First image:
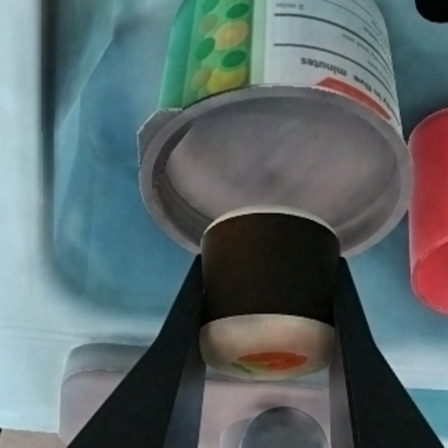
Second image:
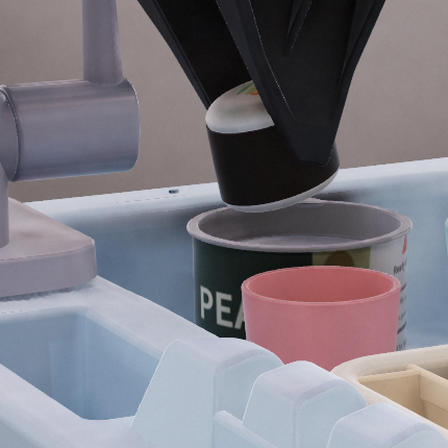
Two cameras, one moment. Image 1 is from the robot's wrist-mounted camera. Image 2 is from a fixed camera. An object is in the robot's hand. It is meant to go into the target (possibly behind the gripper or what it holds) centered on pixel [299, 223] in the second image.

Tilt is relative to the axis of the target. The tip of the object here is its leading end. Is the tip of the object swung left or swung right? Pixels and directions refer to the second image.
It's swung right.
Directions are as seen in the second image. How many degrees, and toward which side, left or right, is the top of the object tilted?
12.1 degrees, left
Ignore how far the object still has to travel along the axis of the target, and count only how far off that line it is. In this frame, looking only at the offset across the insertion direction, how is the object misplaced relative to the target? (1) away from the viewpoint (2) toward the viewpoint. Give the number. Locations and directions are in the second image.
2
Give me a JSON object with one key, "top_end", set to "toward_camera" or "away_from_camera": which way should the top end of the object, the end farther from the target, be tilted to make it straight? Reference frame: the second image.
{"top_end": "away_from_camera"}
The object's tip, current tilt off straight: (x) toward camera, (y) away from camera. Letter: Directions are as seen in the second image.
y
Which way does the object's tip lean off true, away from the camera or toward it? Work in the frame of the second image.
Away
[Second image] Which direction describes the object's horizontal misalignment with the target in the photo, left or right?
Left
